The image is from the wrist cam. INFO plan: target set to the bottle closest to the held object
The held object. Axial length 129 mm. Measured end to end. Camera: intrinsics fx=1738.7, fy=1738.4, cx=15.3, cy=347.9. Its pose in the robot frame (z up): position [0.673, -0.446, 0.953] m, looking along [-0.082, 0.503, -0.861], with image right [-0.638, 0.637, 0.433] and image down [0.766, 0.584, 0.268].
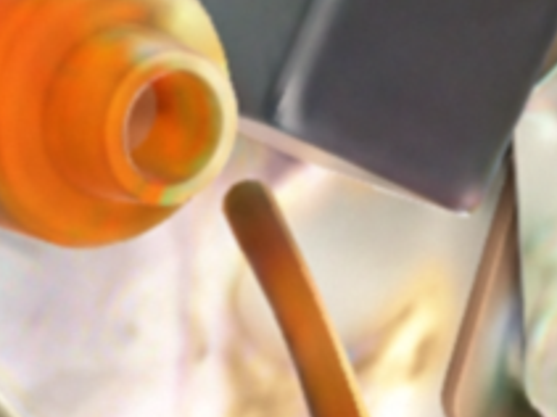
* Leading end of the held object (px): (247, 201)
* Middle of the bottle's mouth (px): (173, 128)
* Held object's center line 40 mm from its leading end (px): (310, 361)
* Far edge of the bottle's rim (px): (218, 143)
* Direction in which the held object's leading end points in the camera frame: [-0.05, -0.50, 0.86]
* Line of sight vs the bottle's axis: 32°
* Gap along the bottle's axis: 12 mm
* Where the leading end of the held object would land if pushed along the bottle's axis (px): (199, 184)
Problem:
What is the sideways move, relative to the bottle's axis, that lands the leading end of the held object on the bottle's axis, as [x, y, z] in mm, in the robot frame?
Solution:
[-2.6, -8.5, 0.0]
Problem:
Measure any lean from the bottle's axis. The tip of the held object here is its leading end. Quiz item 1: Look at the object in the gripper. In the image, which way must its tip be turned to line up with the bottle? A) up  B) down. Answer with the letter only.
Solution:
B
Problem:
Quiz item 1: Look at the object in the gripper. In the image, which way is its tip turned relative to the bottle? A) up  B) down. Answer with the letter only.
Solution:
A
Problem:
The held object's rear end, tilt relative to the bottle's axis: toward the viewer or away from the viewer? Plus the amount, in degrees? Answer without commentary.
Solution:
Toward, 17°
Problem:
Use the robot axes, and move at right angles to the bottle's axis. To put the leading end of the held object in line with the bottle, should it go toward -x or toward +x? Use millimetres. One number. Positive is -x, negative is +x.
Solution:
3
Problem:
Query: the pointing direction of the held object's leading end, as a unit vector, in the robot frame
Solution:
[-0.42, 0.11, -0.90]
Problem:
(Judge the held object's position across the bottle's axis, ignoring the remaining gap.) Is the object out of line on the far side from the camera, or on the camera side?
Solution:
On the far side from the camera, 7 mm.
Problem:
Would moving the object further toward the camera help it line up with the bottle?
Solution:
Yes
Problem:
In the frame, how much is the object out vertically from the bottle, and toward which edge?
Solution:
6 mm, toward the bottom edge
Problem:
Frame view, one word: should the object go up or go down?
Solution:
up
